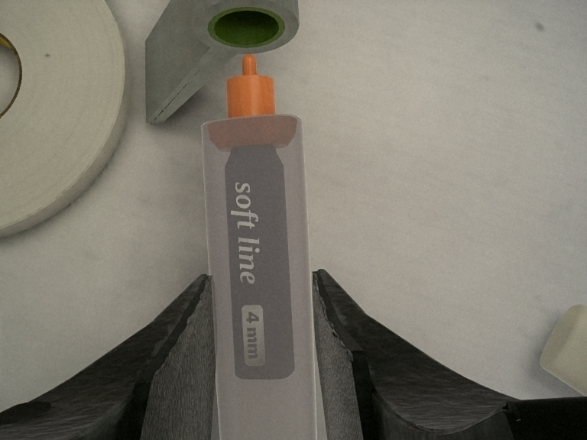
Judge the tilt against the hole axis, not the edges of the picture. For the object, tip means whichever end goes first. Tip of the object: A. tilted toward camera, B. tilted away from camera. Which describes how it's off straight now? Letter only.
A

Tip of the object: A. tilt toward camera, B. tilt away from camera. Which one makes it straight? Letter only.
B
